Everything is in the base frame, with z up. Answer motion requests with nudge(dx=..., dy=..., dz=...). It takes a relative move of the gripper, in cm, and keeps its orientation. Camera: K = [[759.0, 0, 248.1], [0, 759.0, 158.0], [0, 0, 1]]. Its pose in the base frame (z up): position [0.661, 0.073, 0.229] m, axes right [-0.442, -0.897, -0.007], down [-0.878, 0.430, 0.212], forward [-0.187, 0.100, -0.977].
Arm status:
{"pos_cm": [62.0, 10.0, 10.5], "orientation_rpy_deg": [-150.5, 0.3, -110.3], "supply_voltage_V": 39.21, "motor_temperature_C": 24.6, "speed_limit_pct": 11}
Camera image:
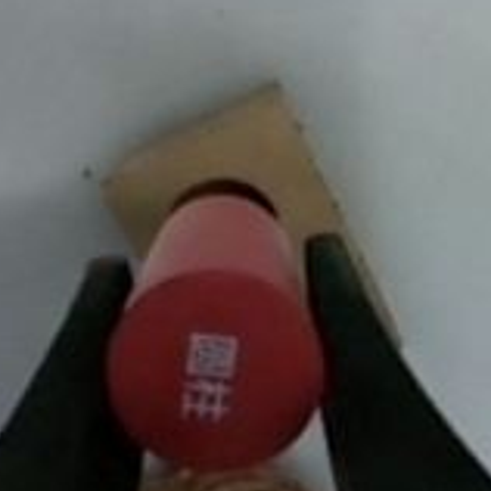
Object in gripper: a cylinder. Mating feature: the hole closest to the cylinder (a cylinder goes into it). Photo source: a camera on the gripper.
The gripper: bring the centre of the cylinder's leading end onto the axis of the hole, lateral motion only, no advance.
nudge(dx=-0.4, dy=0.4, dz=0.0)
